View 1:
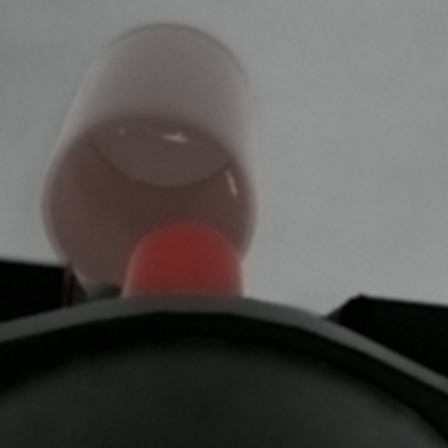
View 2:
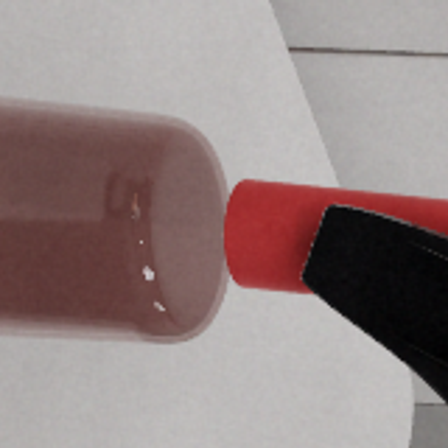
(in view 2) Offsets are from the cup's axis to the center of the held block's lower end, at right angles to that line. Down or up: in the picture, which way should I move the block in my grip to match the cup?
down
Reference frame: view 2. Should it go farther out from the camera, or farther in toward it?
Farther out from the camera, 11.4 mm.
